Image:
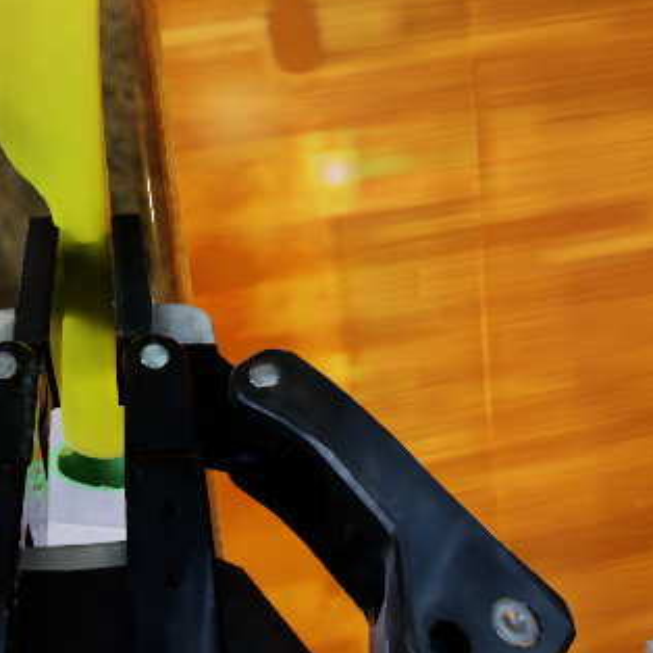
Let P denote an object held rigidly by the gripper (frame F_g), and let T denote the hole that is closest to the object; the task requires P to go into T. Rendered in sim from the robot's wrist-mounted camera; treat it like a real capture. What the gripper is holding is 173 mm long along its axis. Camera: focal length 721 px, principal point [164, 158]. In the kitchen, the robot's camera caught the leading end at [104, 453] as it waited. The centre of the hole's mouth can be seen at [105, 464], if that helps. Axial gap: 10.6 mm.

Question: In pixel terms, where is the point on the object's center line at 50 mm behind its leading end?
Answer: [94, 334]
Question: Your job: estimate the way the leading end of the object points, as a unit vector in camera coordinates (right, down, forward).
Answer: [0.00, 0.83, 0.56]
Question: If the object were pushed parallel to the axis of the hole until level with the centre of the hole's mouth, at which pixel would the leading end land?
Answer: [101, 474]
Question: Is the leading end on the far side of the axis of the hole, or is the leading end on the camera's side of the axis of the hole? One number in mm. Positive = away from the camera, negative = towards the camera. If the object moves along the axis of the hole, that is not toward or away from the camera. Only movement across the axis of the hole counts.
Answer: -3.4
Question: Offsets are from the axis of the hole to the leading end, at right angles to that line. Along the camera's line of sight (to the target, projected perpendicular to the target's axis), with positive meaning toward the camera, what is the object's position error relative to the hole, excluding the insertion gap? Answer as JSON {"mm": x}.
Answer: {"mm": 3.4}
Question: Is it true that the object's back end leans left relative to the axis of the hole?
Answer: yes
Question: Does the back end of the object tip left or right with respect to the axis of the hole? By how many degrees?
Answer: left, 8°
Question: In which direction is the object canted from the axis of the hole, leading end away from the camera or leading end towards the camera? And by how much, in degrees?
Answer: towards, 1°
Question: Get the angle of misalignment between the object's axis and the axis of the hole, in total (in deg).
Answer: 8°
